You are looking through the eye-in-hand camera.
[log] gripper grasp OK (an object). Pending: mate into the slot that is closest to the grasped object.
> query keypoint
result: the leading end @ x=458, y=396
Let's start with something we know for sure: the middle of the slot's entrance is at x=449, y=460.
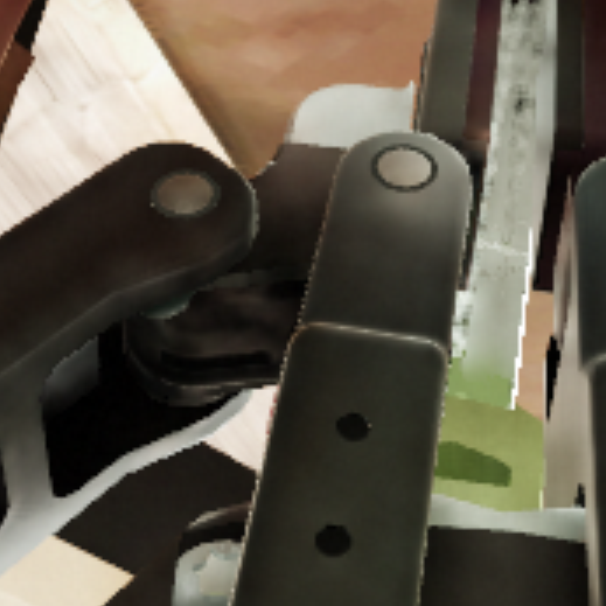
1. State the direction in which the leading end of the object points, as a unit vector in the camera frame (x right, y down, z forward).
[-0.01, 0.60, 0.80]
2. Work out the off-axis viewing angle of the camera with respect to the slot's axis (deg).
26°
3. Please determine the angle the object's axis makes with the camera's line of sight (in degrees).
25°
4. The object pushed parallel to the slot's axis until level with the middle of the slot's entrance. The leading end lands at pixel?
x=450, y=459
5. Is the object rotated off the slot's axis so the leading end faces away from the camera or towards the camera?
away
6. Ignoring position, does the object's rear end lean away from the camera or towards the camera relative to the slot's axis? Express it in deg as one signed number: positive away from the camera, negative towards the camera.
-4
